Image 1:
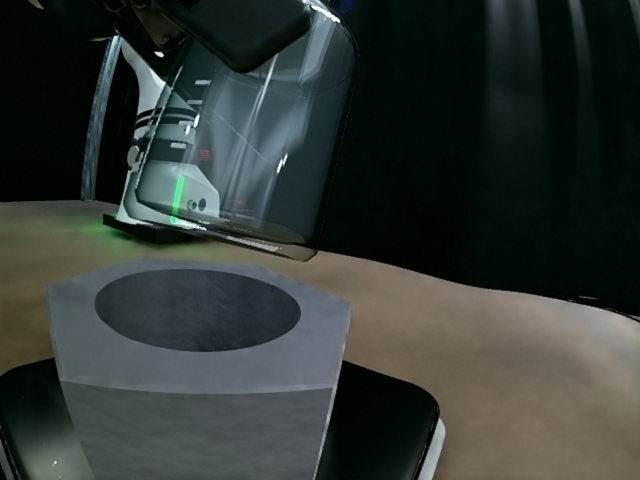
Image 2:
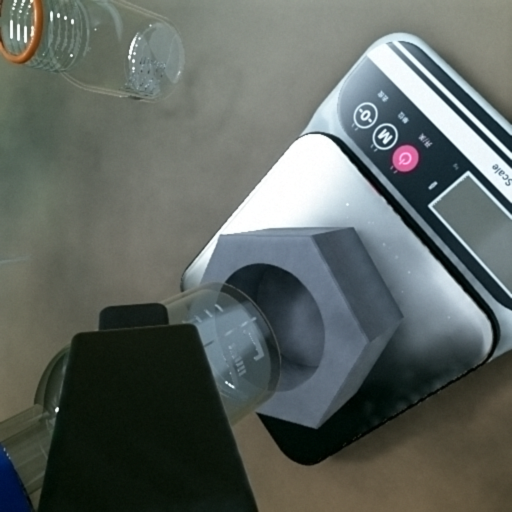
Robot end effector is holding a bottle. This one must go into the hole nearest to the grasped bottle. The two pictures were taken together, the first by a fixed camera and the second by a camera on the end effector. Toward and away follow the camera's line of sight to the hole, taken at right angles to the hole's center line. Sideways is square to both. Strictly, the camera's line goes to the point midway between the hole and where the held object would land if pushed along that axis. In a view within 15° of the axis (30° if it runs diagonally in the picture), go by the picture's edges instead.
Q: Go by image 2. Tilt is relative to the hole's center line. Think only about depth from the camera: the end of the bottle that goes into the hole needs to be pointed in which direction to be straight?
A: Away from the camera

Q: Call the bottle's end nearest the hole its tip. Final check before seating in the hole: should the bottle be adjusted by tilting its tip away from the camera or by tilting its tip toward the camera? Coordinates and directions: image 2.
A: It should be adjusted by tilting its tip 13° away from the camera.

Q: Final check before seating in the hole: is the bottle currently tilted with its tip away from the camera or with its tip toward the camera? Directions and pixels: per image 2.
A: It is tilted with its tip 13° toward the camera.

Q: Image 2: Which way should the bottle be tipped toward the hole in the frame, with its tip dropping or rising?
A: dropping

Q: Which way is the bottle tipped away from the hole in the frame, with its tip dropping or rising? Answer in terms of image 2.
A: rising

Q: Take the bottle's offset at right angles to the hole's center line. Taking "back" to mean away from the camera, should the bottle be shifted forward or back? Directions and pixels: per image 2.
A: forward
